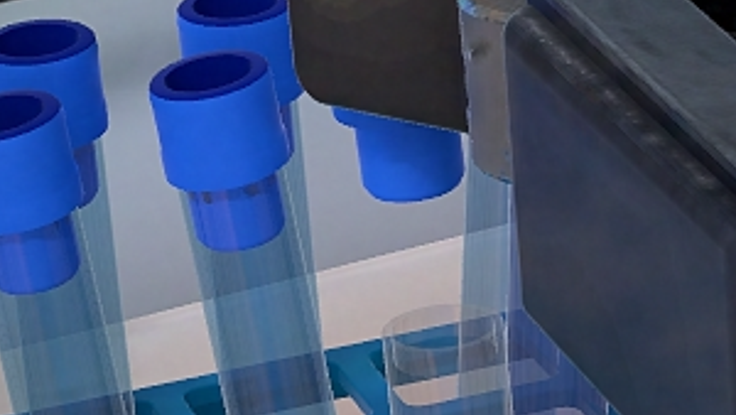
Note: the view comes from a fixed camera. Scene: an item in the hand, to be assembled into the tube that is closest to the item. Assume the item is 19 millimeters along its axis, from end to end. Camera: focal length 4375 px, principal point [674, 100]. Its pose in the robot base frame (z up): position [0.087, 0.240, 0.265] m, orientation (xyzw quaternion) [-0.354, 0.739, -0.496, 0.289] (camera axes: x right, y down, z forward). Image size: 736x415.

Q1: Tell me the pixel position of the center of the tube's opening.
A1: [442, 327]

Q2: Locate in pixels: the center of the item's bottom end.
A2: [415, 185]

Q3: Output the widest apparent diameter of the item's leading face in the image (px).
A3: 104

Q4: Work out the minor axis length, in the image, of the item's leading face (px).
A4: 37

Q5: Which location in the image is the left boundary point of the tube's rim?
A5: [390, 333]

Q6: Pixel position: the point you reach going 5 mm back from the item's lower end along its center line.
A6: [408, 136]

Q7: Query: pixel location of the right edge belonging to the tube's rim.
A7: [494, 322]

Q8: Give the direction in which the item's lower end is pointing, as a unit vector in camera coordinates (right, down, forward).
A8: [0.11, 0.93, 0.34]

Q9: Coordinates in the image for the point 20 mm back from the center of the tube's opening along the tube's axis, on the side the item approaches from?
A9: [422, 132]

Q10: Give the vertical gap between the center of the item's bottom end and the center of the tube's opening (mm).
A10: 12.6

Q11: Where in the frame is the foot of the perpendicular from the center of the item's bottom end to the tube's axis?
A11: [430, 205]

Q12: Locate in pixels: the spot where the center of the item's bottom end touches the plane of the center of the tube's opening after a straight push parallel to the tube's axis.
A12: [427, 306]

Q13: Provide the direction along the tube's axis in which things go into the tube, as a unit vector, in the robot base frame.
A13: [0.00, 0.00, -1.00]

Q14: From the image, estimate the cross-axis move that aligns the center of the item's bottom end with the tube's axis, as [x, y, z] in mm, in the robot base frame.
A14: [-5.5, 1.8, 0.0]

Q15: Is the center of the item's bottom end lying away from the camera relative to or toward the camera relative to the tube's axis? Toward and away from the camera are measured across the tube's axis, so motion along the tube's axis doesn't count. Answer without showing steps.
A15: away

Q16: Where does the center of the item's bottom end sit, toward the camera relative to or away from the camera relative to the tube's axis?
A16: away

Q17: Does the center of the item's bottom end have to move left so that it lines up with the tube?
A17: no

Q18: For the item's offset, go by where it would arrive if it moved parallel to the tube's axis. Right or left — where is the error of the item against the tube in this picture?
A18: Left

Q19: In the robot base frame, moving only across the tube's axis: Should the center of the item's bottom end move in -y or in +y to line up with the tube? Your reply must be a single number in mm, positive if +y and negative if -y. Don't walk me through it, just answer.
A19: 1.8

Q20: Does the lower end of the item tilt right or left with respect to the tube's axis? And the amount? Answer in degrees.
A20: 2° right

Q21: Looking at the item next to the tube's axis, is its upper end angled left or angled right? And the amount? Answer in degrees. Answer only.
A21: 2° left
